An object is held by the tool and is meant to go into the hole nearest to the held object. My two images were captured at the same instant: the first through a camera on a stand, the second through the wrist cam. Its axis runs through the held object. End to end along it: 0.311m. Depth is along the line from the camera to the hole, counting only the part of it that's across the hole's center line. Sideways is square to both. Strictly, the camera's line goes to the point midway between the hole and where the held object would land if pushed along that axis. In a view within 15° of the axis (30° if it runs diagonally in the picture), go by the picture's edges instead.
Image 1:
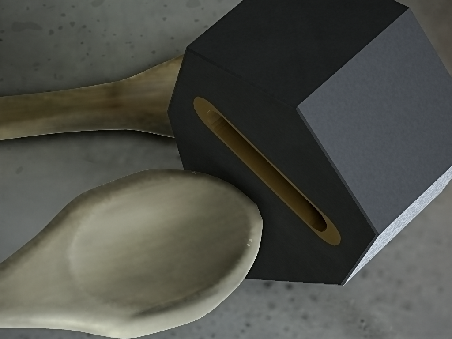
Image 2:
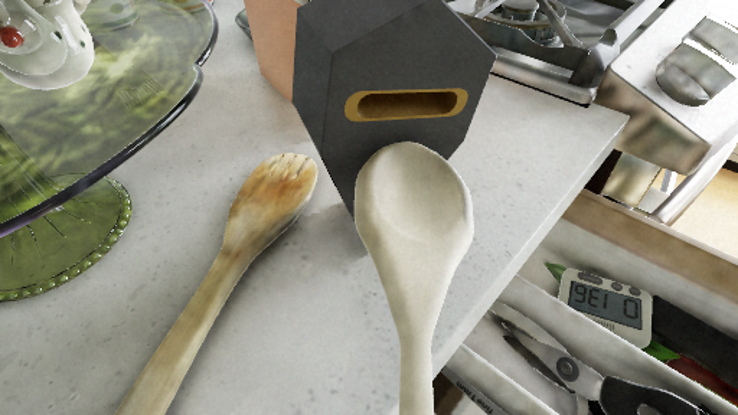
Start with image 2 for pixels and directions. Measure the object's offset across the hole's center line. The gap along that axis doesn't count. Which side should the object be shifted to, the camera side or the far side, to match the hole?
The camera side, 19.5 mm.
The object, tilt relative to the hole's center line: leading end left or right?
right
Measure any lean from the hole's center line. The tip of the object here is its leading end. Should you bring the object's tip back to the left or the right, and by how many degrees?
The left, 22°
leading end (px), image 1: [260, 213]
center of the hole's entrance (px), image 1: [265, 170]
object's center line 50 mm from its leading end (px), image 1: [120, 260]
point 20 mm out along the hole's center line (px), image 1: [223, 208]
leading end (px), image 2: [412, 145]
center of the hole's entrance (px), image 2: [409, 104]
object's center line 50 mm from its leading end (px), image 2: [414, 218]
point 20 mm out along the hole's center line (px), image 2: [429, 126]
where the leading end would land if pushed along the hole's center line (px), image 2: [409, 142]
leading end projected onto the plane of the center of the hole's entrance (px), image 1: [266, 208]
